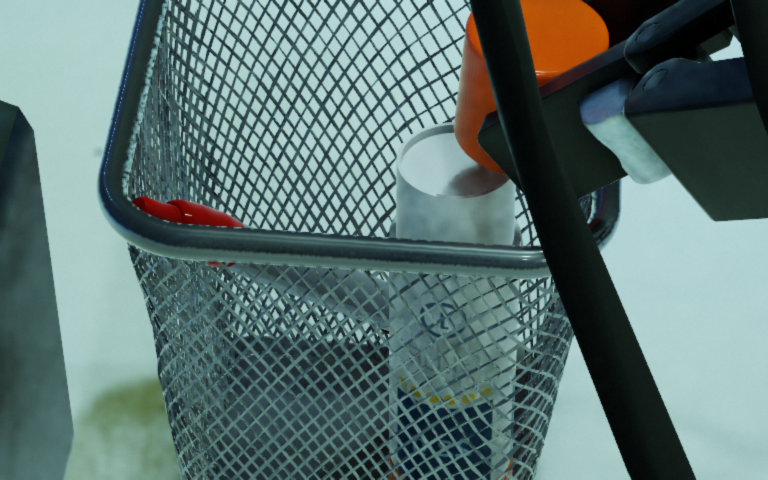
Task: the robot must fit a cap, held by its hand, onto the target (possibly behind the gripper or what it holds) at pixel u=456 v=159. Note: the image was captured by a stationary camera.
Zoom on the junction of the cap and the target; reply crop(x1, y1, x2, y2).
crop(348, 0, 768, 420)
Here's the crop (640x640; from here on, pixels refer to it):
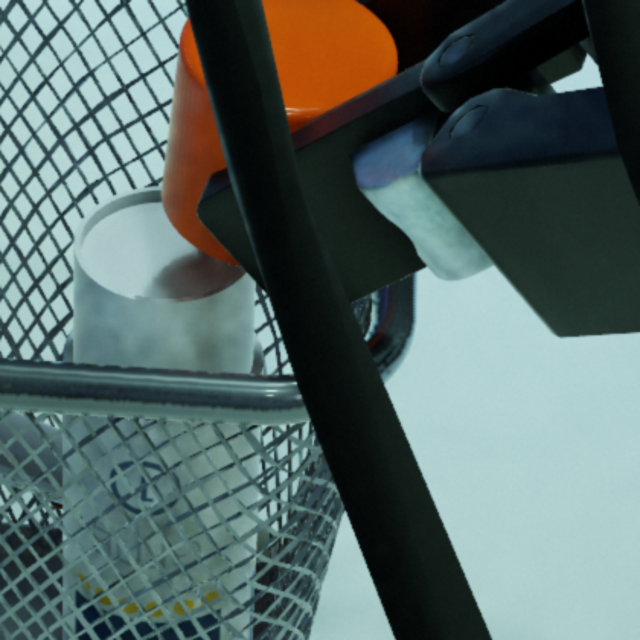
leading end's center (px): x=268, y=201
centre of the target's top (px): x=165, y=243
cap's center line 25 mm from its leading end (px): x=289, y=45
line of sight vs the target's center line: 50 degrees
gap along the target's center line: 13 mm
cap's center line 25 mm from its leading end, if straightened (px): x=276, y=42
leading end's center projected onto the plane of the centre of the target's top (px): x=264, y=281
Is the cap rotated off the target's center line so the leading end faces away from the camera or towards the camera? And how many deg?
away, 1 degree
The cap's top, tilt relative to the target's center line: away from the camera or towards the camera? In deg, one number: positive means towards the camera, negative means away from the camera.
1
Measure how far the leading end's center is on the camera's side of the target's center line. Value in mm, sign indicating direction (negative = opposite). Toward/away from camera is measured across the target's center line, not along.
7
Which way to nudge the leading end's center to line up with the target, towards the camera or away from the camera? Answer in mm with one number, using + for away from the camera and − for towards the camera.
7
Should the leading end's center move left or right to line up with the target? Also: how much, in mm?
left, 13 mm
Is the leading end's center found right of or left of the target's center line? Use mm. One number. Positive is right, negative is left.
13
